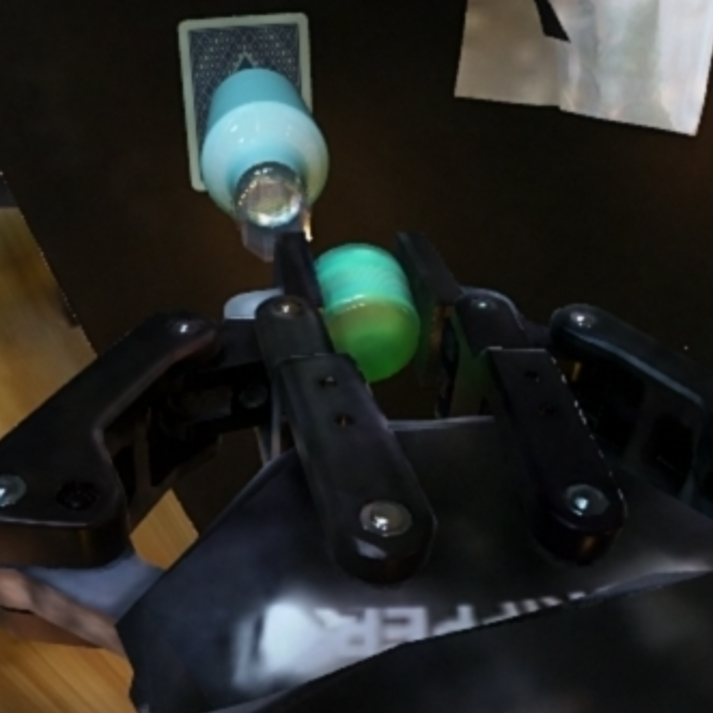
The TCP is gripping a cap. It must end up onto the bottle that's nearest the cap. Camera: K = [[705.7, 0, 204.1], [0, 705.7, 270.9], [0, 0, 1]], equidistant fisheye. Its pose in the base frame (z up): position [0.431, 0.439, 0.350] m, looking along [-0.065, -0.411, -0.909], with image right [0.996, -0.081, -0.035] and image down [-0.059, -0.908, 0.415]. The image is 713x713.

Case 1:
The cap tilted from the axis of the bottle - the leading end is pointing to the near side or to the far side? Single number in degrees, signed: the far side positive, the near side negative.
-8
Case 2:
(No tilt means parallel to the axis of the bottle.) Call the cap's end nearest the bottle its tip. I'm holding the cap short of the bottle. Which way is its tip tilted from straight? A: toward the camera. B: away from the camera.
A
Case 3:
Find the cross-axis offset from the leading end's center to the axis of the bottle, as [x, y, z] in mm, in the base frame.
[-16.2, 1.8, 0.0]
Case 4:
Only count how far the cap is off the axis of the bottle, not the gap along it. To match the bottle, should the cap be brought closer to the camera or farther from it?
Closer
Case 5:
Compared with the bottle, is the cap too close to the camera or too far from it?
Too far
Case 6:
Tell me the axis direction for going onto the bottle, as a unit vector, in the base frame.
[0.00, 0.00, -1.00]
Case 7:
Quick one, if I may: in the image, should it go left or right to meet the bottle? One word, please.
left
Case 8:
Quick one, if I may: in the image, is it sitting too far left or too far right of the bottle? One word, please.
right
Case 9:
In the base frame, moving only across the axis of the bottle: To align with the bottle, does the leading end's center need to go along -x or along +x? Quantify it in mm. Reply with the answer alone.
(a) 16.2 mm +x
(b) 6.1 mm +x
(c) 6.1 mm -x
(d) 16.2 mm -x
d
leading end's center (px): (352, 290)
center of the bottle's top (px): (275, 229)
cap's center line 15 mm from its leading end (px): (363, 328)
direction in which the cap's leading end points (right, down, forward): [0.02, -0.53, 0.85]
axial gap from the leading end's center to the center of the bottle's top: 37.7 mm
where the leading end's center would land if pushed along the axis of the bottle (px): (332, 231)
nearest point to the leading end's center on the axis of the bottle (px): (284, 287)
